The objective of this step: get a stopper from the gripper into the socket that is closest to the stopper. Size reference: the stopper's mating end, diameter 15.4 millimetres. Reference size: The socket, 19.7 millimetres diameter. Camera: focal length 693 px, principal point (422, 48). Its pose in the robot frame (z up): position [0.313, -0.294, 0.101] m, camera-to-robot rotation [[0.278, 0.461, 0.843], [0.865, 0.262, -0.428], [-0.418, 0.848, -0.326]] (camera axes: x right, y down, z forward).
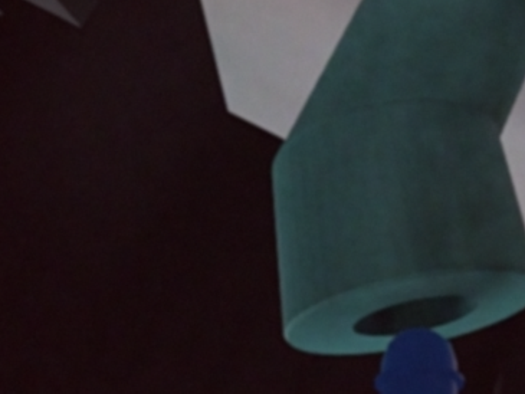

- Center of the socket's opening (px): (416, 317)
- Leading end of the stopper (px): (418, 337)
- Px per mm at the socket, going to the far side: 1.6
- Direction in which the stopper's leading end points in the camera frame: [-0.02, -0.71, 0.70]
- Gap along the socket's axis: 3.0 mm
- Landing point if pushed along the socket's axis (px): (415, 317)
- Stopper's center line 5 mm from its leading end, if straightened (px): (424, 372)
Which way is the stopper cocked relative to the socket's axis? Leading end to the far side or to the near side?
Far side
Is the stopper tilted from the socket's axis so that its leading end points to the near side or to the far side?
Far side
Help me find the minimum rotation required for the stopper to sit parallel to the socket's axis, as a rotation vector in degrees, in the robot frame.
[-6, 9, -8]
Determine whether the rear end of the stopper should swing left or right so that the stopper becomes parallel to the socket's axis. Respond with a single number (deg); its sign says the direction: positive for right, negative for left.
9
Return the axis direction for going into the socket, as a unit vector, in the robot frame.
[0.05, -0.61, -0.79]
